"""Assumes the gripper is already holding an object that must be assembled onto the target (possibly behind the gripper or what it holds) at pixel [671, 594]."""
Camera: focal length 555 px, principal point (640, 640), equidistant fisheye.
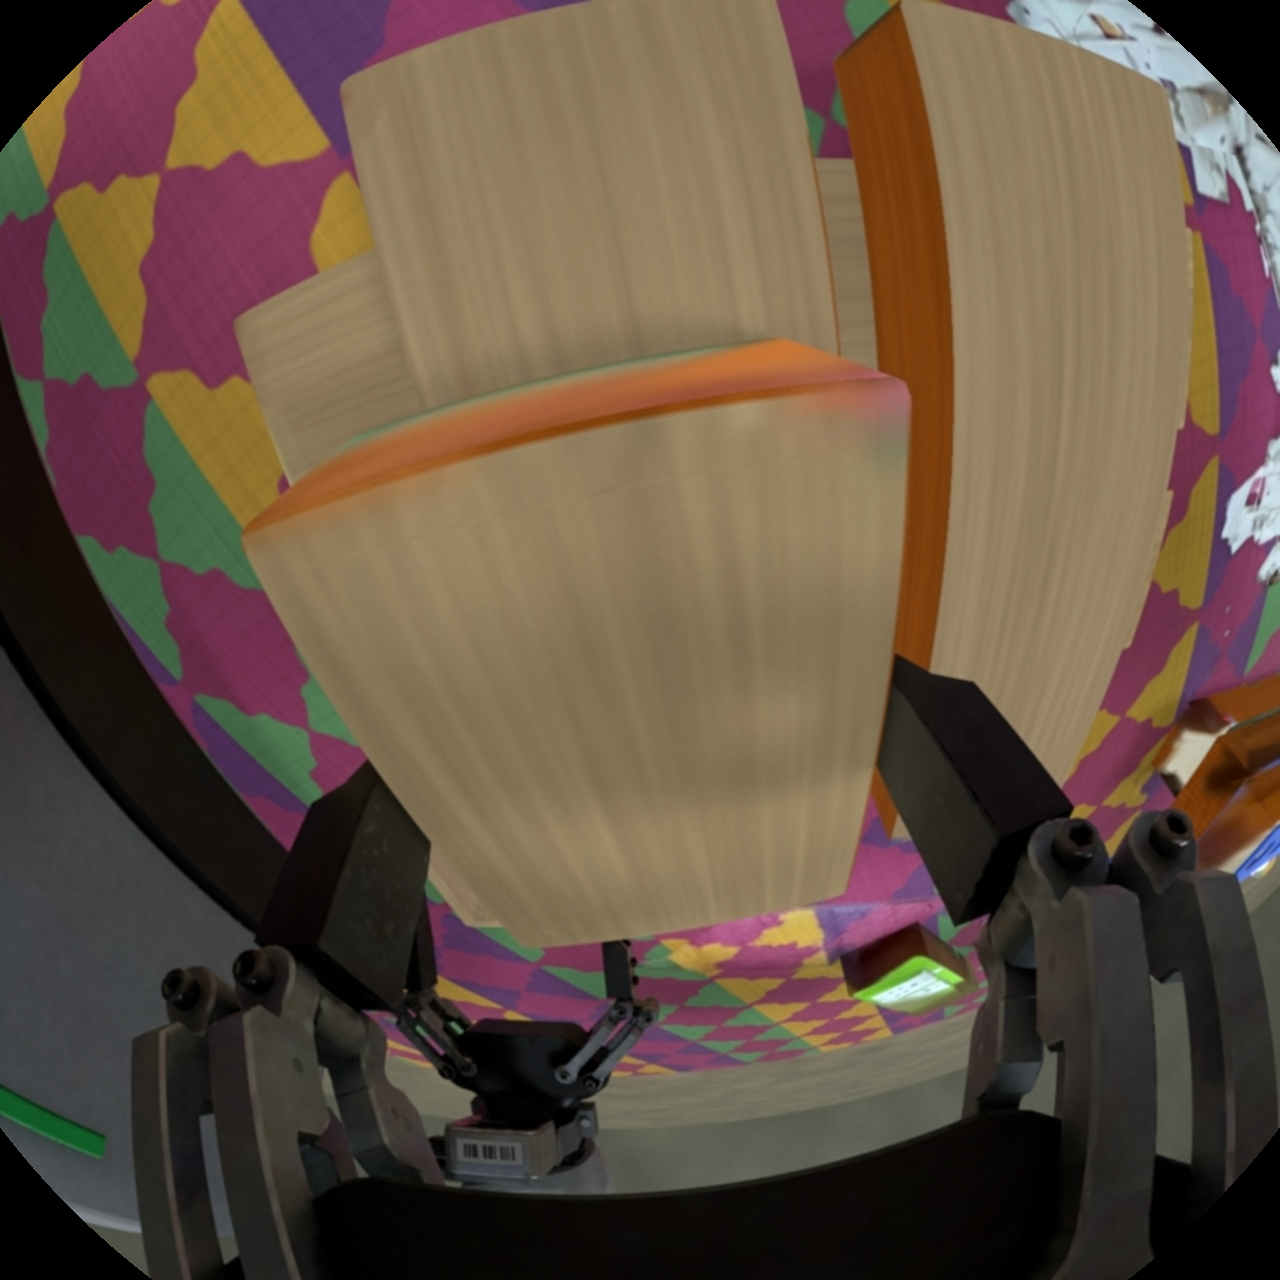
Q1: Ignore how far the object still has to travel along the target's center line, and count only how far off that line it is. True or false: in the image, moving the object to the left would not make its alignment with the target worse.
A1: False
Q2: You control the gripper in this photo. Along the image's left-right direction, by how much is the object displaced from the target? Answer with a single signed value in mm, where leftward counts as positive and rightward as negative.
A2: +10.1 mm
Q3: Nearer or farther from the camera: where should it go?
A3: nearer
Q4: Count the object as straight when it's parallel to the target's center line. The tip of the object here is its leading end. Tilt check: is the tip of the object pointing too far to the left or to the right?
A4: left
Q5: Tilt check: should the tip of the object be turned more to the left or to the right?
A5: right
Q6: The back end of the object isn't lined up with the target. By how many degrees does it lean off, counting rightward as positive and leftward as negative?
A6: +3°
